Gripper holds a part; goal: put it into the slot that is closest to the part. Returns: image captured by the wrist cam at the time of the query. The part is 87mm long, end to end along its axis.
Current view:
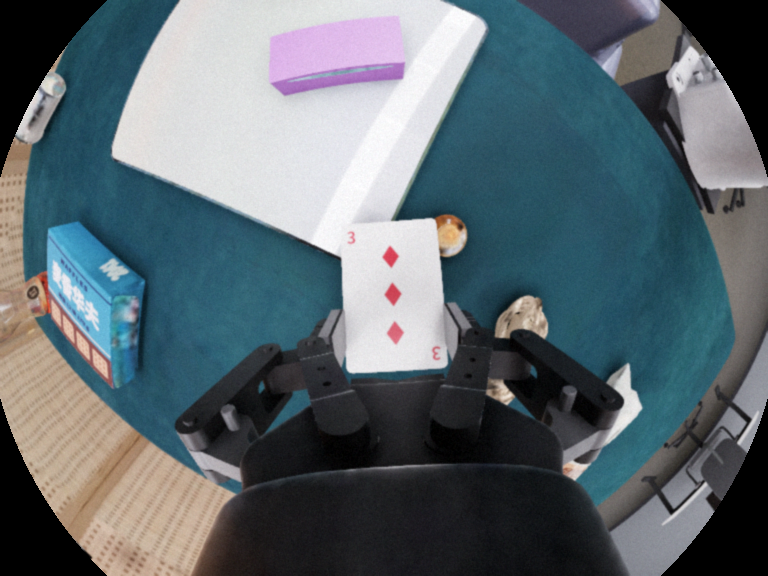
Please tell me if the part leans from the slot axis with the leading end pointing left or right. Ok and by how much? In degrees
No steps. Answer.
2° right
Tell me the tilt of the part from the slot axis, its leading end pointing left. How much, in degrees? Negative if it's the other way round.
-2
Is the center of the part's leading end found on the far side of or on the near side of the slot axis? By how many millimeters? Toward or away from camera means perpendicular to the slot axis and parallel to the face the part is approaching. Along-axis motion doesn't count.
4.0 mm to the near side
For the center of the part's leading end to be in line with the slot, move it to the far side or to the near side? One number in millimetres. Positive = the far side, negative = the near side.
4.0
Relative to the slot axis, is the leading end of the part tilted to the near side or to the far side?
Far side
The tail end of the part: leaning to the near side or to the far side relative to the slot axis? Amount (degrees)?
26° to the near side
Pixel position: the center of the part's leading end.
(388, 221)
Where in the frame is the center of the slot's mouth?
(339, 72)
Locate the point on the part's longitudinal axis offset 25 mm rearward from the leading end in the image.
(390, 261)
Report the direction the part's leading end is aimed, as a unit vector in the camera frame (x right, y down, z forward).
[-0.06, -0.99, 0.14]
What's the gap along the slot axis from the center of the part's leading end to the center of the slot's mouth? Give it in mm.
100.4 mm
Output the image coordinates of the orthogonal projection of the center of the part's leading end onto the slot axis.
(351, 224)
